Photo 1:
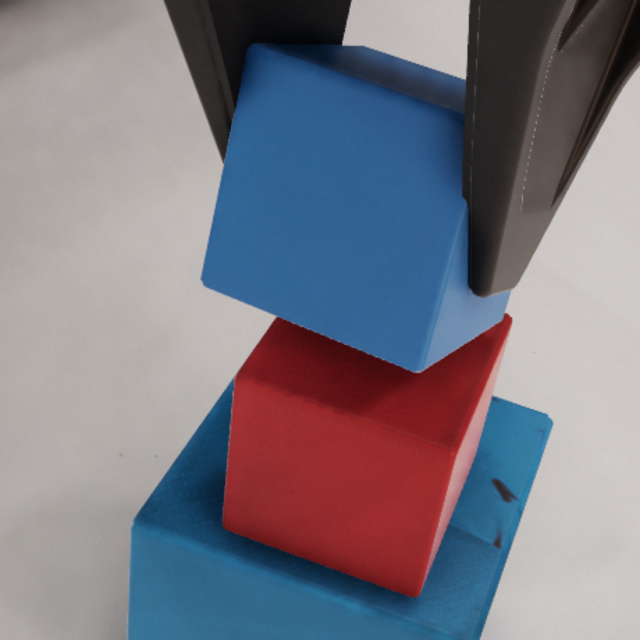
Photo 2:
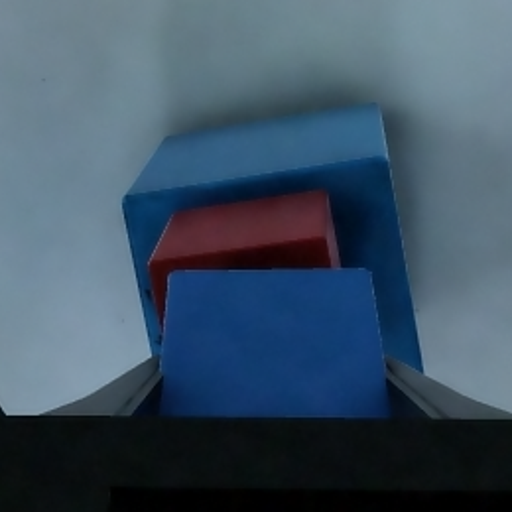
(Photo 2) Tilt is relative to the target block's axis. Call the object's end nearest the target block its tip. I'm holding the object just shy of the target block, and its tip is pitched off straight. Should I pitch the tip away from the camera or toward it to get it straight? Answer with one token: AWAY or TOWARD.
AWAY
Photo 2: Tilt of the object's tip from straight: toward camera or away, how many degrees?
Toward, 19.0°
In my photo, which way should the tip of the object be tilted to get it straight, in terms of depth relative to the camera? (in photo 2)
Away from the camera
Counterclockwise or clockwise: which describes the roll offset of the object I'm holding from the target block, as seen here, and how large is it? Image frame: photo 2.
Clockwise, 9.8°.
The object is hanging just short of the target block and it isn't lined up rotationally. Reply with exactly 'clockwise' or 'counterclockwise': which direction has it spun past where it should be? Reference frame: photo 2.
clockwise
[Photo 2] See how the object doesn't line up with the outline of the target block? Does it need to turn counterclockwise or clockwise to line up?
counterclockwise
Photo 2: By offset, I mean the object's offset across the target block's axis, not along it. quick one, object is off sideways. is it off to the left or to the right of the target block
to the right
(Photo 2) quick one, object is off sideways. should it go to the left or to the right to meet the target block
to the left
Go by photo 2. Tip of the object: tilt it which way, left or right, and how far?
7.4° to the right
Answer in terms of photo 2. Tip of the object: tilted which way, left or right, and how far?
7.4° to the left
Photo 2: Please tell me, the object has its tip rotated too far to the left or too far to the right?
Too far to the left.
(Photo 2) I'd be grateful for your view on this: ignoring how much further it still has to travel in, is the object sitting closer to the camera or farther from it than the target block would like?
closer
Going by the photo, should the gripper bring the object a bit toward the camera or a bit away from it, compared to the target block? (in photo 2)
A bit away from the camera, 2.8 mm.
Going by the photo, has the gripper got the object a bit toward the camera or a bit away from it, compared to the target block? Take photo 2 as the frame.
A bit toward the camera, 2.8 mm.
